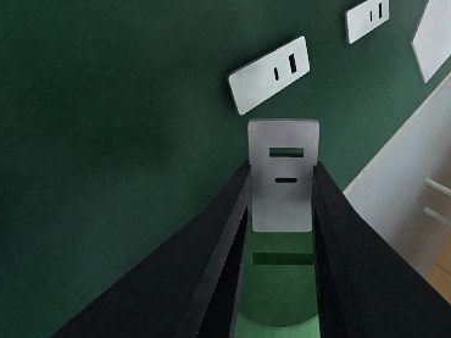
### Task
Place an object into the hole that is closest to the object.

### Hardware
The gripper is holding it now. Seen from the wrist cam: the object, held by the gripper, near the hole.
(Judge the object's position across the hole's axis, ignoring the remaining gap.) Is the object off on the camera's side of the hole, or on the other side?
the camera's side
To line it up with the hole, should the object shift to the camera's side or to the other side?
the other side
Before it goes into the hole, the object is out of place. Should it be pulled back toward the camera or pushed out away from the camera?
Pushed out
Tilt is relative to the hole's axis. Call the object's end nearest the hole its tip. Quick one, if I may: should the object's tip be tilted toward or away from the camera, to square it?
Toward
